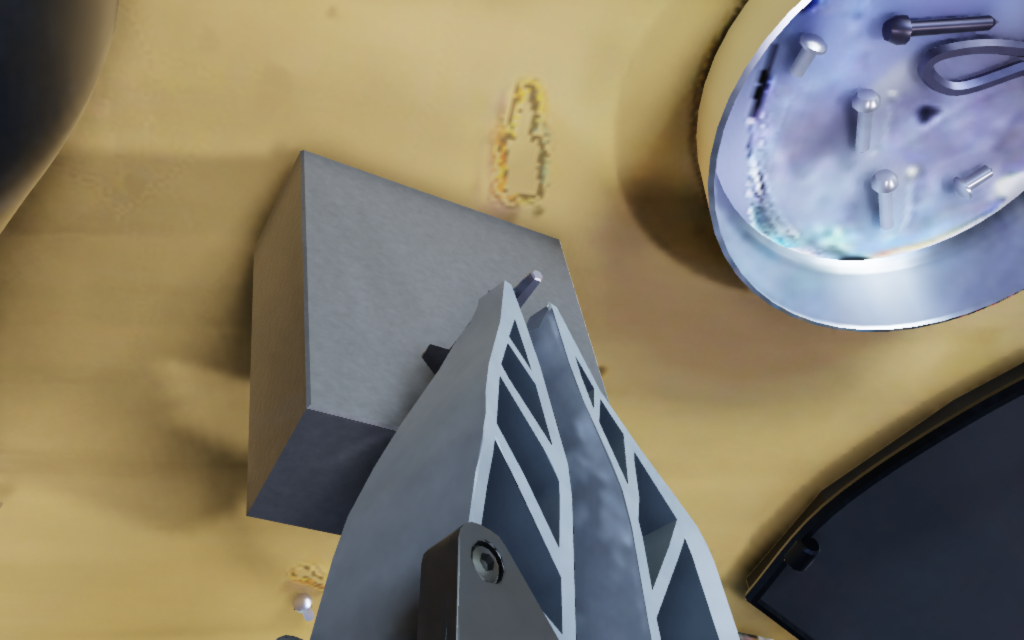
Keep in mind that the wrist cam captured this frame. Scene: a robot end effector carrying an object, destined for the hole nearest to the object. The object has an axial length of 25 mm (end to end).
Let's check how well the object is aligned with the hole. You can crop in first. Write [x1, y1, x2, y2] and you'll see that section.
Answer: [340, 260, 590, 510]
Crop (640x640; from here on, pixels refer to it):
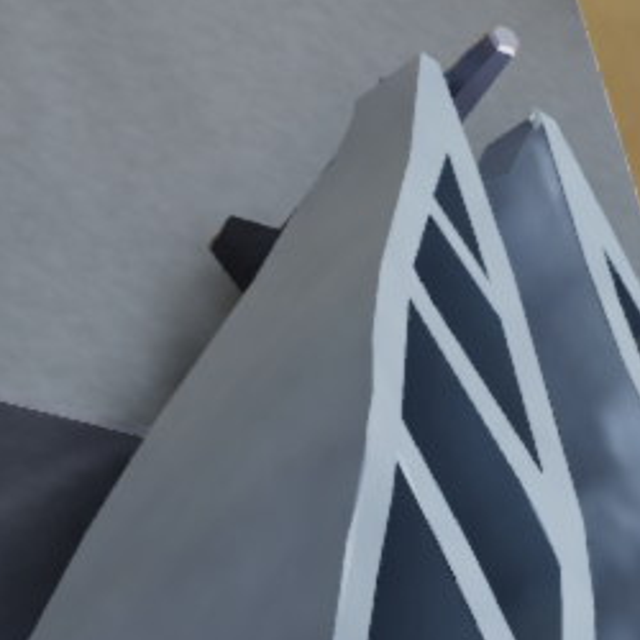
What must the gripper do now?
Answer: Swing the object's back end 4° left and 9° to the far side, pivoting on its leading end. Move the object 2.6 mm left and 3.0 mm to the far side. Then guide it straight in.
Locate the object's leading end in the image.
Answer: [303, 282]
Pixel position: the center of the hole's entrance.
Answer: [265, 262]
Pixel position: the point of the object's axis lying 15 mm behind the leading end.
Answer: [417, 135]
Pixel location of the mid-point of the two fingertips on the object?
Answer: [379, 148]
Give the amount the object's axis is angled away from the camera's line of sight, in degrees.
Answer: 46
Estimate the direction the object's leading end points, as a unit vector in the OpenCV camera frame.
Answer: [-0.47, 0.60, 0.65]
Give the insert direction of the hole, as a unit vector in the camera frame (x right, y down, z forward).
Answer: [-0.47, 0.71, 0.52]
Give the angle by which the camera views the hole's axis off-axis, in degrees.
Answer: 55
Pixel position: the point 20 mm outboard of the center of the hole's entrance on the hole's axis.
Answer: [414, 28]
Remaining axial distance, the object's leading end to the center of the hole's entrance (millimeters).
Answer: 2.4 mm
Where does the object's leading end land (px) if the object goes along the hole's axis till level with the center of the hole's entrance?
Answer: [286, 308]
